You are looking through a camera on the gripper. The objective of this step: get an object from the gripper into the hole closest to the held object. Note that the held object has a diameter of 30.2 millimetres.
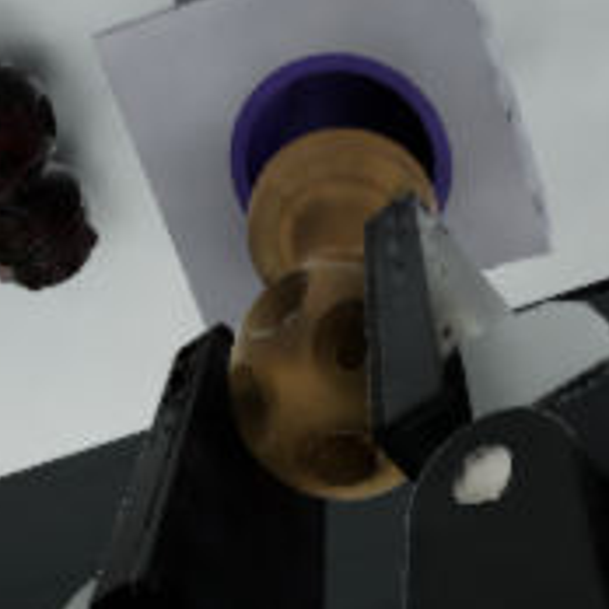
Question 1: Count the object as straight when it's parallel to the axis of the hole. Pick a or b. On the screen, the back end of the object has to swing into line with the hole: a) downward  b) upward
b

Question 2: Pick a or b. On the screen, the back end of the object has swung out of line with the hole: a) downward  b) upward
a

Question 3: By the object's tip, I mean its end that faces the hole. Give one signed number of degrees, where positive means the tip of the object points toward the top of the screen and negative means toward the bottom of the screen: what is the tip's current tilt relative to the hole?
4

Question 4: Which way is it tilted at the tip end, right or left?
left

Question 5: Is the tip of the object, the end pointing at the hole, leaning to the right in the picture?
No

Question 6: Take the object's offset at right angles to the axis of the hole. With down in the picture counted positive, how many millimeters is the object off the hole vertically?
6 mm

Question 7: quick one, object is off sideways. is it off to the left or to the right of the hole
to the right

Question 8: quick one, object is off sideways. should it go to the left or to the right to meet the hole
to the left
